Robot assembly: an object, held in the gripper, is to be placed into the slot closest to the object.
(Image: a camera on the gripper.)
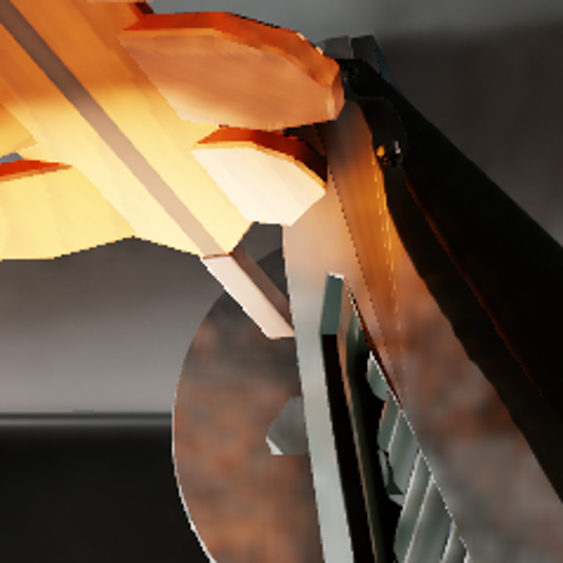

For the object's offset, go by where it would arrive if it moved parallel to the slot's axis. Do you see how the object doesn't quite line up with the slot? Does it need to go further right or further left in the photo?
It needs to go further right.
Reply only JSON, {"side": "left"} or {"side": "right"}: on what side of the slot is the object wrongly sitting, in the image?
{"side": "left"}
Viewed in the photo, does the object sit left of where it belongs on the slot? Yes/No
Yes
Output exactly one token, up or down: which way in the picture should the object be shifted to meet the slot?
down
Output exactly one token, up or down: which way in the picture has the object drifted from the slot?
up
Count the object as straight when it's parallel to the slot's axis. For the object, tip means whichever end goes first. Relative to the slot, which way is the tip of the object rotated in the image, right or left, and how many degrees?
Right, 4 degrees
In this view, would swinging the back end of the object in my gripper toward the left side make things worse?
Yes
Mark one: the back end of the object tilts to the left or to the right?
left
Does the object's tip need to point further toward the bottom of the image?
No
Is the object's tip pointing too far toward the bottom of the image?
Yes
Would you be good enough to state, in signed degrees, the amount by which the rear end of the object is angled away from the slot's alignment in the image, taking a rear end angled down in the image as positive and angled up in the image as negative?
-5°
